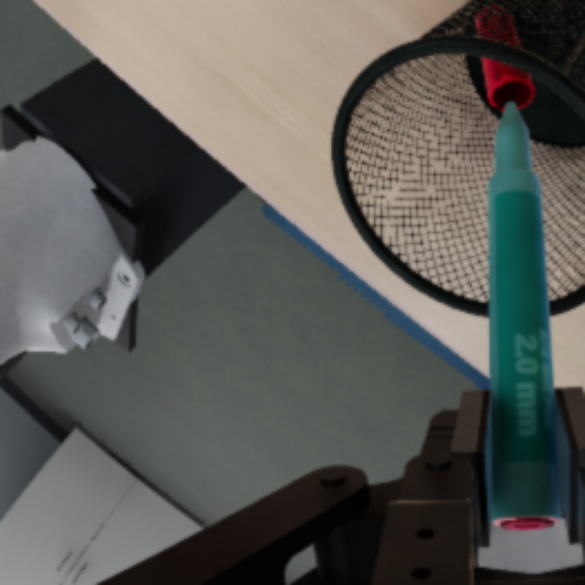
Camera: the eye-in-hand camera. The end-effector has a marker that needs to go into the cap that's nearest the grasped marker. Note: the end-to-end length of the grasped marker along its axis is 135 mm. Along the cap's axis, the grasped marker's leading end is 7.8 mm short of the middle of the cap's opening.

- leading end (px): (510,104)
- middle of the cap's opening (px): (512,95)
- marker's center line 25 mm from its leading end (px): (513,159)
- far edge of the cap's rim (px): (515,108)
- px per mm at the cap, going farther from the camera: 1.9
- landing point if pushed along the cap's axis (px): (507,87)
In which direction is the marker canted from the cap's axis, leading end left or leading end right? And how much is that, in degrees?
8° right
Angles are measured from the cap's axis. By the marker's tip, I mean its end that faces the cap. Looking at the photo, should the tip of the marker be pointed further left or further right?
It should be pointed further left.
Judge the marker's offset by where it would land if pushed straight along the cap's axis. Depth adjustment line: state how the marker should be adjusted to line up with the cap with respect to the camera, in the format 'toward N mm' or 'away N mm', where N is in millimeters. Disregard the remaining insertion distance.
away 4.3 mm
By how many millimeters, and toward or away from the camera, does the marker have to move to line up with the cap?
4.3 mm away from the camera.
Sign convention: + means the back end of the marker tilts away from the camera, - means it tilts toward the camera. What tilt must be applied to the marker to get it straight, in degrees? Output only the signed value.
+5
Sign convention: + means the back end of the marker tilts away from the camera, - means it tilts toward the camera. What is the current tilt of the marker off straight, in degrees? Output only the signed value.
-5
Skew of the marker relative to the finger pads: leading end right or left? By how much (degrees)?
0°
